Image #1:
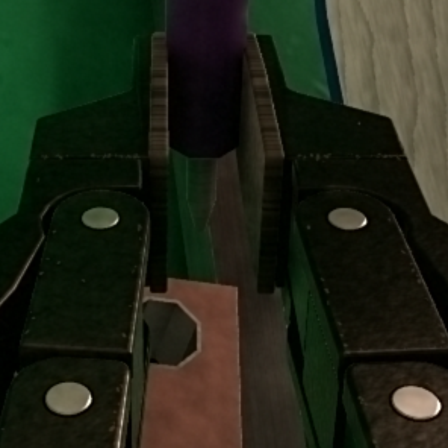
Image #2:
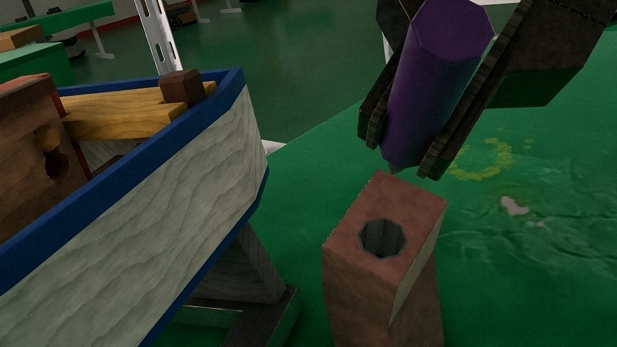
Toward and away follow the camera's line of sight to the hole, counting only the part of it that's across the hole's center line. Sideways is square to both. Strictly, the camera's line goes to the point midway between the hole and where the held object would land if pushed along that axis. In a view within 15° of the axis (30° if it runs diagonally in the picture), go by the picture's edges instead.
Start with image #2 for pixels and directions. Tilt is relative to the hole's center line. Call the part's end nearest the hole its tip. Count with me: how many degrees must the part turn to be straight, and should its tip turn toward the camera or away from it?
18 degrees, toward the camera.

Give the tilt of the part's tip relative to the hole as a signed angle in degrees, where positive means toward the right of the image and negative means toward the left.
-5°
